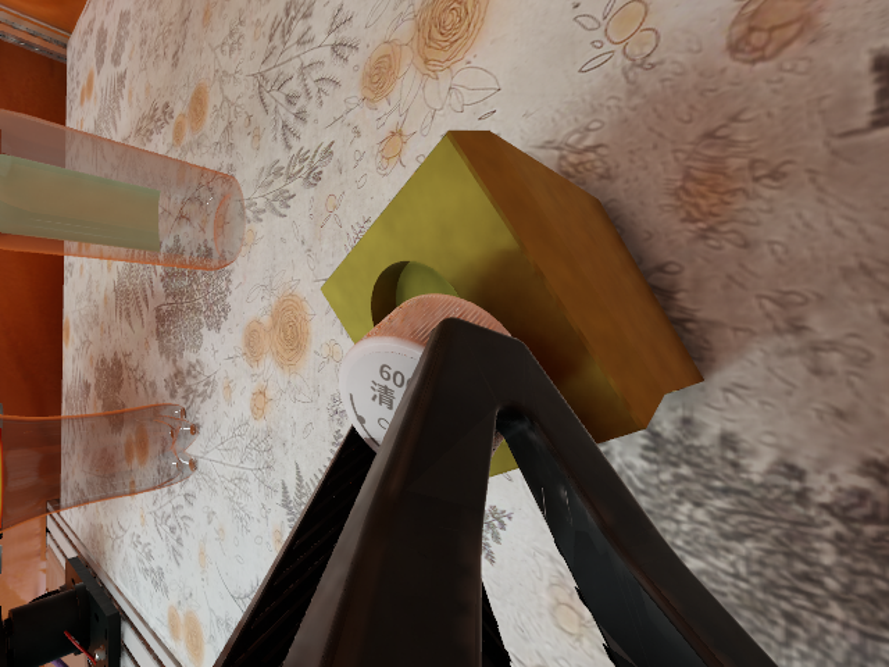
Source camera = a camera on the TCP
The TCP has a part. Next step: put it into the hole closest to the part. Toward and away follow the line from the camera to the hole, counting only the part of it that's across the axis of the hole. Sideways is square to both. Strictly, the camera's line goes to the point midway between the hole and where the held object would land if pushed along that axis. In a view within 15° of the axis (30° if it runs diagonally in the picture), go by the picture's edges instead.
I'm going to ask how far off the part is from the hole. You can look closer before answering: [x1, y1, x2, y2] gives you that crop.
[250, 20, 800, 570]
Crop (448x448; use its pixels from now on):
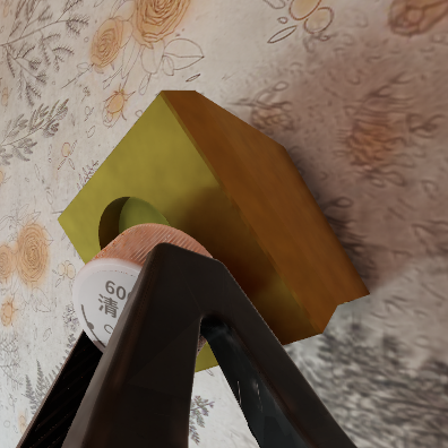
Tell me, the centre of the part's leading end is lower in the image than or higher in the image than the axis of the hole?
Lower
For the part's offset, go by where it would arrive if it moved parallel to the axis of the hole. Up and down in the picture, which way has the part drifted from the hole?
Down
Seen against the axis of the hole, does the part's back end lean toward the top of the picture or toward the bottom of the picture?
Down
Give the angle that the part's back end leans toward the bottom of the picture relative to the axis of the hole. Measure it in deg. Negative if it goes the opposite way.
11
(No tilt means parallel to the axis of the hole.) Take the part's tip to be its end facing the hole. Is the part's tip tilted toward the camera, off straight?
No.
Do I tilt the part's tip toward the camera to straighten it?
Yes.
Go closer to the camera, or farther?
Farther.
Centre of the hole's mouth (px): (136, 248)
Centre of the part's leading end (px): (164, 282)
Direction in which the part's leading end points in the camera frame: [0.47, -0.46, 0.75]
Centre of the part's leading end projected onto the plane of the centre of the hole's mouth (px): (196, 261)
